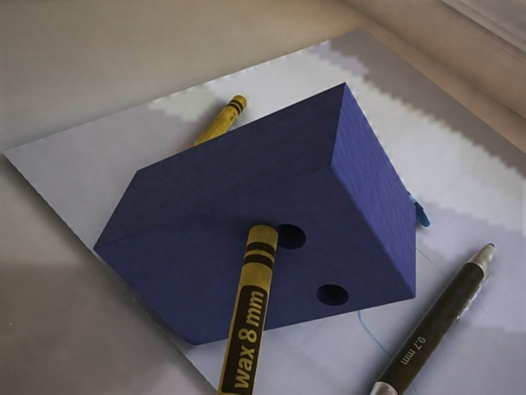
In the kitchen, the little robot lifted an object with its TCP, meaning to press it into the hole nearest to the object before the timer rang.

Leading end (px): (263, 232)
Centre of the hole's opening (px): (288, 236)
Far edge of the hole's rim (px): (285, 248)
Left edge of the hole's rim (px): (271, 232)
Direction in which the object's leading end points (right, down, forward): [0.14, -0.75, 0.64]
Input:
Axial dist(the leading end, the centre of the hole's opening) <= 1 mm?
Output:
Yes
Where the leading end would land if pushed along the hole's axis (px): (264, 231)
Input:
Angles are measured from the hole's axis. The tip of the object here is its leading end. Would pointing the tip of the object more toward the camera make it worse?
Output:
Yes
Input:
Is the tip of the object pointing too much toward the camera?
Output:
Yes
